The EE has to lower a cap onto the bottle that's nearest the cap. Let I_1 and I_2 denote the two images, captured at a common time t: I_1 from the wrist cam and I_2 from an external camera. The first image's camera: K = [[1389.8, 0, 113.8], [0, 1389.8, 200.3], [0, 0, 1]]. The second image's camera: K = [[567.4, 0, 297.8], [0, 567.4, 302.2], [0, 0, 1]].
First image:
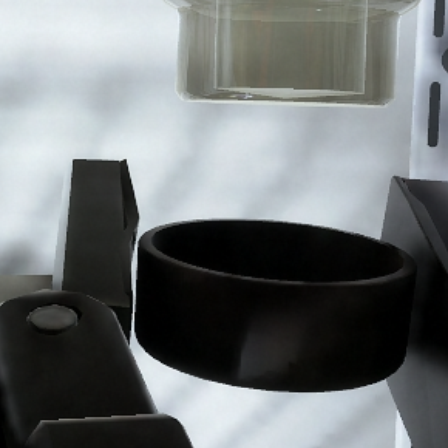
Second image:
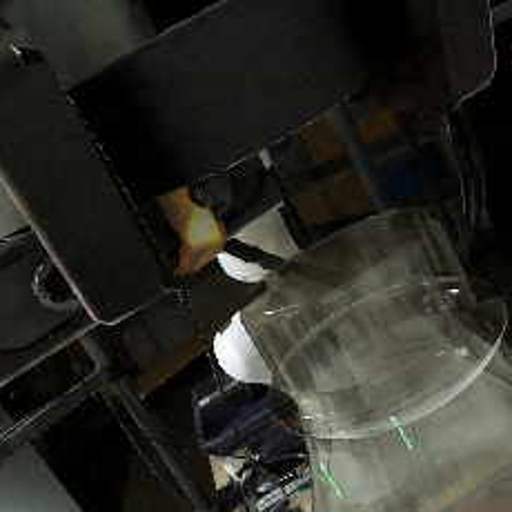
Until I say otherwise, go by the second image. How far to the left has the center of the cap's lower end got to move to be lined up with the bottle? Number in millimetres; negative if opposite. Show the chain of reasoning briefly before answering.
Leading end at (241, 135), bottle at (331, 256)
Gap along the axis ≈ 15.8 mm
Pushed straight on, it lands at (307, 259)
Its miss has a component of 22.5 px to the left
Scale that way ≈ 8.79 px/mm
Offset = 22.5 / 8.79 = 2.6 mm
Answer: -2.6
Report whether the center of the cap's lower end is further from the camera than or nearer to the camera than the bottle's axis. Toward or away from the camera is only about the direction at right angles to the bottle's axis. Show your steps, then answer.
The second image: leading end at (241, 135), bottle at (331, 256)
The first image: leading end at (276, 248), bottle at (283, 104)
Let g be the gap along the axis, d the offset away from the second image's camera, and s the offset to the right in the second image
s ≈ -2.6 mm
In the second image it looks 16.4 mm out along the axis: 0.97 g + 0.23 d = 16.4
In the first image it looks -0.1 mm across the axis (right is positive): 0.49 d + 0.87 s = -0.1
Solving: g = 15.9 mm, d = 4.4 mm
Answer: further
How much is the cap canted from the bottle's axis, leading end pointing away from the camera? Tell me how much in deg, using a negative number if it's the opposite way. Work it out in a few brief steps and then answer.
Leading end at (241, 135)
10 mm back along its center line: (196, 45)
If it were straight, that would be at (194, 48)
The difference has a component of 2.6 px nearer to the camera
At about 1.8 px/mm, that's 2.6 / 1.8 = 1.4 mm
Its back end leans asin(1.4 / 10) = 8° that way, so its leading end points further from the camera
Answer: 8
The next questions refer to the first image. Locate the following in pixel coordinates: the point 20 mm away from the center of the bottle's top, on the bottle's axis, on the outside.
(275, 281)
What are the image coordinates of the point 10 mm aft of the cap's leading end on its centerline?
(268, 336)
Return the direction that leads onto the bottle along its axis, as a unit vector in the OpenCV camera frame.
[0.04, -1.00, -0.06]
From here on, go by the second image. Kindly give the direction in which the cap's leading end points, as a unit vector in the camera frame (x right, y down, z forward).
[0.42, 0.81, 0.42]
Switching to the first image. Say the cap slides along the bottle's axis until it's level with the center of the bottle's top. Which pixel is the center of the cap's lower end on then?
(283, 103)
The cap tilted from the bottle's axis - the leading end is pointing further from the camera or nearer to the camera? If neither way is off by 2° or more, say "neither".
nearer
